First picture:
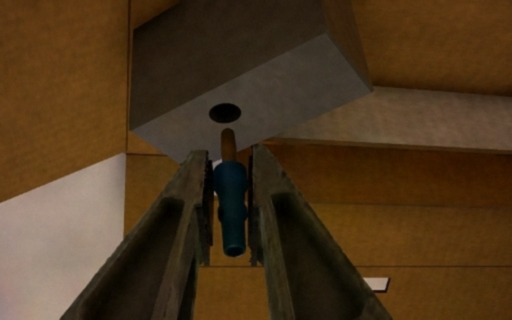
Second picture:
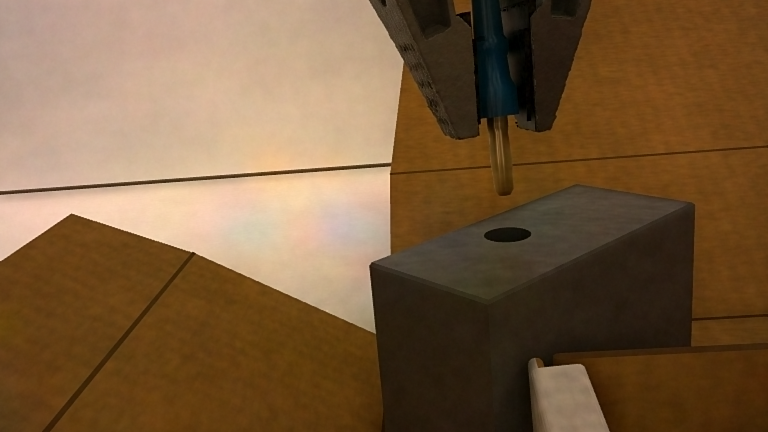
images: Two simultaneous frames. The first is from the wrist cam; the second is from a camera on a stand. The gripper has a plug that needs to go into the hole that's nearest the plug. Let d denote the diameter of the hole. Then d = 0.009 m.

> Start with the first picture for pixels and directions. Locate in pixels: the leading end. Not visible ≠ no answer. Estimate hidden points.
(227, 130)

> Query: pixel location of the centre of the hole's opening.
(225, 113)

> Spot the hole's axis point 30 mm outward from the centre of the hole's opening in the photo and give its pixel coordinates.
(231, 208)

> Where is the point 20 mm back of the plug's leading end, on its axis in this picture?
(230, 186)

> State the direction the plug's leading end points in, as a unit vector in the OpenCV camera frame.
[-0.08, -0.72, 0.69]

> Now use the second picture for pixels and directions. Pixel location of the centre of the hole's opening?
(507, 234)

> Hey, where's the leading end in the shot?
(504, 196)

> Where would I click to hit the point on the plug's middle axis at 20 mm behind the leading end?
(494, 91)

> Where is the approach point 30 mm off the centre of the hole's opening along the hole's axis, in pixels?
(500, 77)

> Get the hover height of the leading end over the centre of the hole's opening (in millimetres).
7 mm

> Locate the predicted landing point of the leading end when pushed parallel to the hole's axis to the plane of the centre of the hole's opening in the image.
(506, 231)

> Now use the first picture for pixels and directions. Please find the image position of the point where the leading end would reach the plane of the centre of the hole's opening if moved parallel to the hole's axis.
(226, 109)

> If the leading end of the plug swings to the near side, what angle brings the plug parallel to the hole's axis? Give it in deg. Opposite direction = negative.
10.0

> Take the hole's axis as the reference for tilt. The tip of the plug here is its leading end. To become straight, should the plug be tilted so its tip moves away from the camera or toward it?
It should be tilted so its tip moves toward the camera.

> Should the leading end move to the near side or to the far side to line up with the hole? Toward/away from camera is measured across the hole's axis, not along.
far side

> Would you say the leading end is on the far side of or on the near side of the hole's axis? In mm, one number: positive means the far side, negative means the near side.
-2
